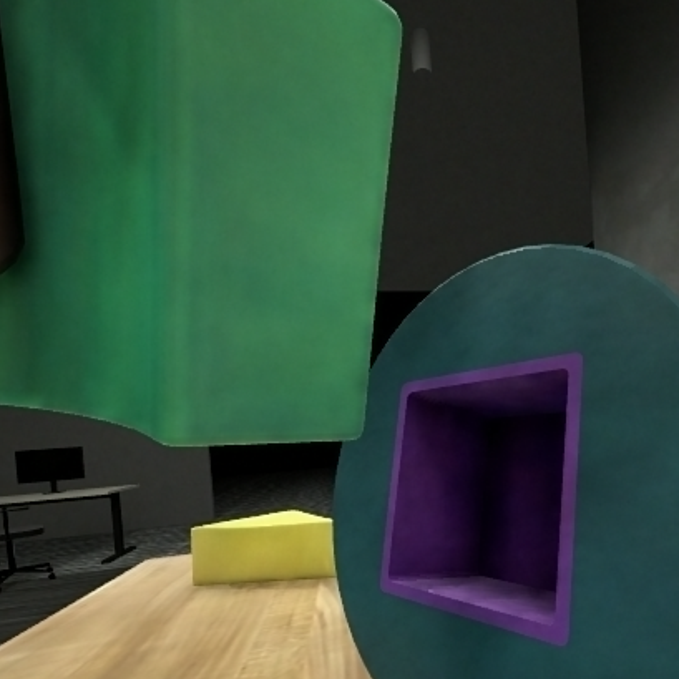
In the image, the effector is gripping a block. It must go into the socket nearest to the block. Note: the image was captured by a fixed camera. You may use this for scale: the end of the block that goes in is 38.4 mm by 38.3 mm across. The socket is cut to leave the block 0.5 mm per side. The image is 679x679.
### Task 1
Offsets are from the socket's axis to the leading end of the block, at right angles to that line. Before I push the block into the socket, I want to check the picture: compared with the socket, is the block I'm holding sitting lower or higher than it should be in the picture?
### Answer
higher

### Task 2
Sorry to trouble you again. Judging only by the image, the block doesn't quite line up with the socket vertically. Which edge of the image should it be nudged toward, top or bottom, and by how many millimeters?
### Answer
Bottom, 26 mm

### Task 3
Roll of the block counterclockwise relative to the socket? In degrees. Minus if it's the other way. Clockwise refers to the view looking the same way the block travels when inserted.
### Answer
-17

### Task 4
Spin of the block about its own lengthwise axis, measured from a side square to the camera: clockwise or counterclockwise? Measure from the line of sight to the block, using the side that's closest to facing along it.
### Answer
Counterclockwise

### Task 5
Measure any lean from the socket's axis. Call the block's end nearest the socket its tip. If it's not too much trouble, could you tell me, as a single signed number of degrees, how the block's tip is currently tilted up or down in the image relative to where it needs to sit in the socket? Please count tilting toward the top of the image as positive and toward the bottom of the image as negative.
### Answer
+12°

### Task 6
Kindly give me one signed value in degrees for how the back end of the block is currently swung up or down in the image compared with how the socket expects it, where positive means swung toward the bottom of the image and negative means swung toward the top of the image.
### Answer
+12°
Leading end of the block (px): (307, 256)
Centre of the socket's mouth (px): (466, 486)
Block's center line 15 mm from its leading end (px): (167, 221)
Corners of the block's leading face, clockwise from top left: (260, 122), (419, 23), (372, 442), (246, 383)
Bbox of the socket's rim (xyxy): [387, 365, 569, 628]
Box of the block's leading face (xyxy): [246, 23, 419, 442]
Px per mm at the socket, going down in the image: 5.5
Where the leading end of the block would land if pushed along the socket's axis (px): (496, 348)
